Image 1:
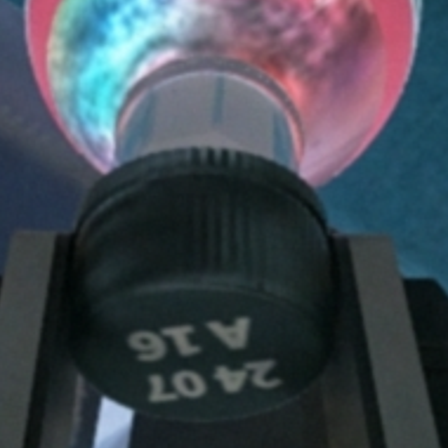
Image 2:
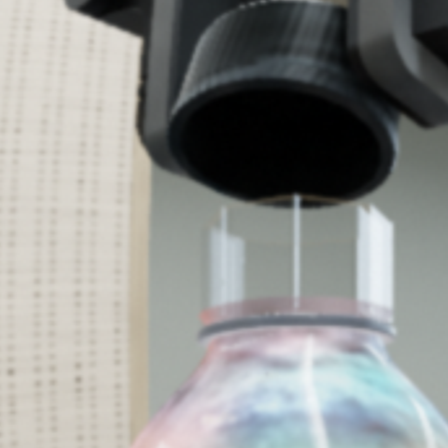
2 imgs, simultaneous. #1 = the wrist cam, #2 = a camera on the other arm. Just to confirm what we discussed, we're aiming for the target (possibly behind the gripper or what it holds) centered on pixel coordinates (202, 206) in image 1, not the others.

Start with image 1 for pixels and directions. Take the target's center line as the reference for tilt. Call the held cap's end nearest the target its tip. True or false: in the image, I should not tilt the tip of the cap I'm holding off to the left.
True
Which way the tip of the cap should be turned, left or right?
It should be turned to the right.
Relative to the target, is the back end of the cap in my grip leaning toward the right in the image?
Yes
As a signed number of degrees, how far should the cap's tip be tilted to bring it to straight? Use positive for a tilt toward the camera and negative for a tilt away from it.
-17°
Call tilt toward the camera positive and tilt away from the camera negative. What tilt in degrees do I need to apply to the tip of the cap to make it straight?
-17°
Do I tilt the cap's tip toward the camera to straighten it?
No.
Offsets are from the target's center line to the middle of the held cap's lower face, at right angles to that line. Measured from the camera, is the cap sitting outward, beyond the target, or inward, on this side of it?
Inward
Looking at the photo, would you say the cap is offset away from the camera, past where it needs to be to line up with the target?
No
